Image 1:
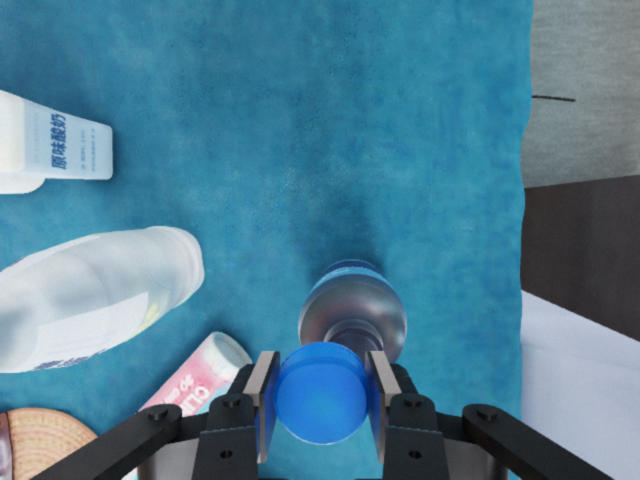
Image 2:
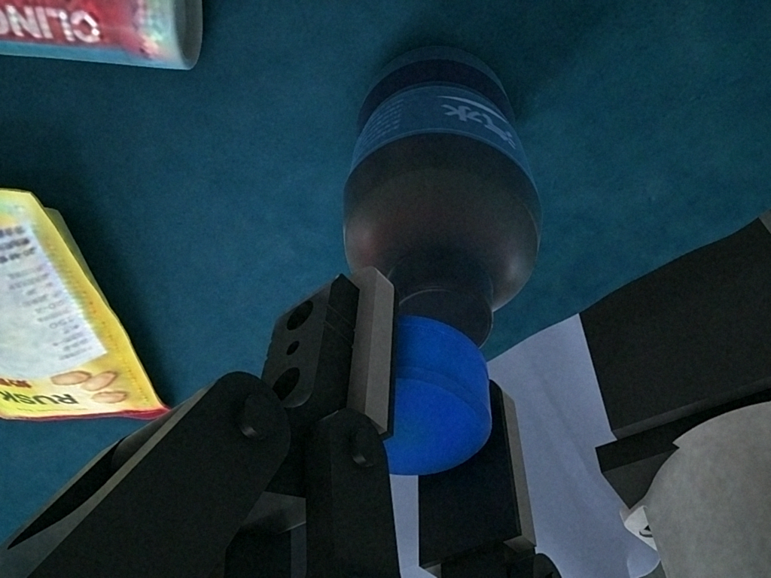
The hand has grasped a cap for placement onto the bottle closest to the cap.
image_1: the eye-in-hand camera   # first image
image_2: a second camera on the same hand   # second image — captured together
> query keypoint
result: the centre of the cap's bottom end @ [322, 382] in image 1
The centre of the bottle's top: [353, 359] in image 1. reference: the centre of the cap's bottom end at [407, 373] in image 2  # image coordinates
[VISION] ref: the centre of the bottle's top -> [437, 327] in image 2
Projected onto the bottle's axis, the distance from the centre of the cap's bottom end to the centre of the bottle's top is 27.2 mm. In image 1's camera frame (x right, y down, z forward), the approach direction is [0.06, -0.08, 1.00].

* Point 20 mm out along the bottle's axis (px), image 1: [355, 378]
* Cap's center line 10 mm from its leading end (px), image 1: [322, 395]
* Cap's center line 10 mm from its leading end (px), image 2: [407, 411]
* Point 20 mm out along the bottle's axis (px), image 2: [438, 385]
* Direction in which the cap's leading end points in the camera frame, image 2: [0.03, -0.66, 0.75]
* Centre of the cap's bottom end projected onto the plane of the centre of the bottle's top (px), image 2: [411, 292]
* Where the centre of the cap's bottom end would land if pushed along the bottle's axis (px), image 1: [325, 355]
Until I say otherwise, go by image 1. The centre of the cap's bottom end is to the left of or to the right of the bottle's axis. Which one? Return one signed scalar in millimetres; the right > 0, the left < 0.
-13.0
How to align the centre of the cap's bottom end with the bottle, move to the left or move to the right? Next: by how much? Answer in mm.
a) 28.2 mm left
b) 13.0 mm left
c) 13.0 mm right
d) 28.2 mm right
c
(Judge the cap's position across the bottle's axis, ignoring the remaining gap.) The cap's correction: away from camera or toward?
Away from the camera.
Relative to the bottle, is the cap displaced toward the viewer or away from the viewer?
Toward the viewer
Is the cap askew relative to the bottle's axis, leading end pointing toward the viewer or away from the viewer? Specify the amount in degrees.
0 degrees
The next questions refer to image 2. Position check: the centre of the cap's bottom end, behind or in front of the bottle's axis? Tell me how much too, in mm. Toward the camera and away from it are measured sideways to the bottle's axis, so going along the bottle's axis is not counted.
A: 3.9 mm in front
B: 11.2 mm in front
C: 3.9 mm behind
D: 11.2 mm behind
B
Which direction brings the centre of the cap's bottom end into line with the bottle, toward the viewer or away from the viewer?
Away
